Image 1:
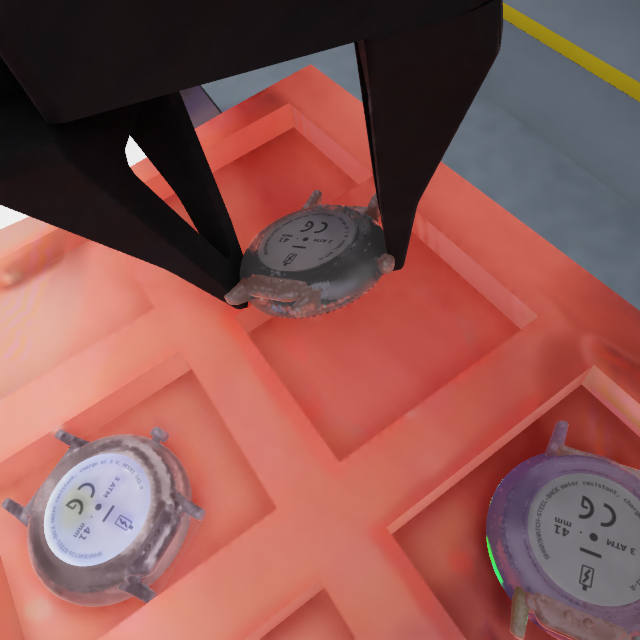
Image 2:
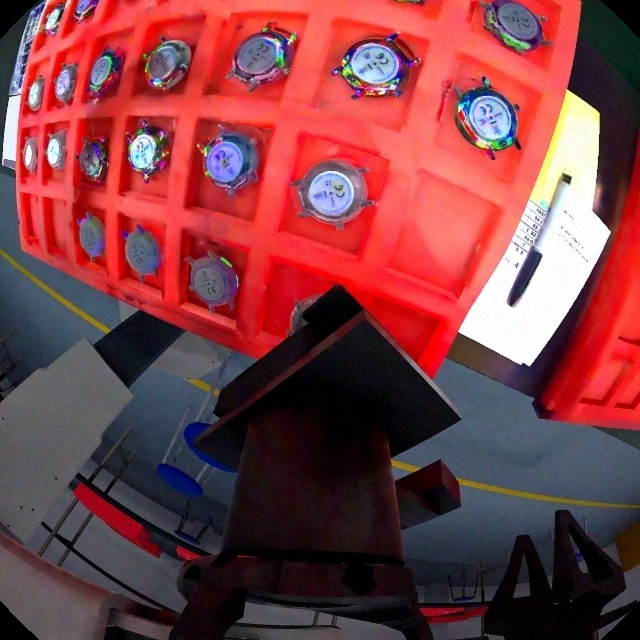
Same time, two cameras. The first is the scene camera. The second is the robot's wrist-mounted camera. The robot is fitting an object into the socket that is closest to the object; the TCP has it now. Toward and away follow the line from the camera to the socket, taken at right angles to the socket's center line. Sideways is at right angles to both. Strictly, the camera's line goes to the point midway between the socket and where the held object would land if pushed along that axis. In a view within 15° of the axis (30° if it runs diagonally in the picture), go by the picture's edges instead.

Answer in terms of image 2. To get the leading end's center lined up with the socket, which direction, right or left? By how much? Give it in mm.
17.0 mm left
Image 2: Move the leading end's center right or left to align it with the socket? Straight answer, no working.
Left
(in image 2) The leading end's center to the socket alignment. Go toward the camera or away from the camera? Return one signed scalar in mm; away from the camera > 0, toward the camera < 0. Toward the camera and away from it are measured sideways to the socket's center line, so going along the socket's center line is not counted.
10.5
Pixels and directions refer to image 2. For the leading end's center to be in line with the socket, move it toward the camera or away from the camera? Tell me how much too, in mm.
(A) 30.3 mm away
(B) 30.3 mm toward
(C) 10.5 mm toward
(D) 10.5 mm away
D
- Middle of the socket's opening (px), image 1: (379, 316)
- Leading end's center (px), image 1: (316, 269)
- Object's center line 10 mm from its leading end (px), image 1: (306, 241)
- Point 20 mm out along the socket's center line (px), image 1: (377, 274)
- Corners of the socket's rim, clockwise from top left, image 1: (231, 316), (409, 205), (540, 316), (339, 463)
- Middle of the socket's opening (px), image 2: (297, 313)
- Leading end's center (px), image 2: (321, 320)
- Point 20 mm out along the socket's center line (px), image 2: (289, 327)
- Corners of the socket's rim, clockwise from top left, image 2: (271, 259), (348, 285), (321, 361), (256, 337)
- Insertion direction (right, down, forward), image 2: [0.20, -0.48, 0.86]
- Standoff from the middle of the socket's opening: 10.3 mm
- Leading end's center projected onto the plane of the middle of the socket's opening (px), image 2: (324, 313)
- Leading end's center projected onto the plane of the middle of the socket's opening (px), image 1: (320, 290)
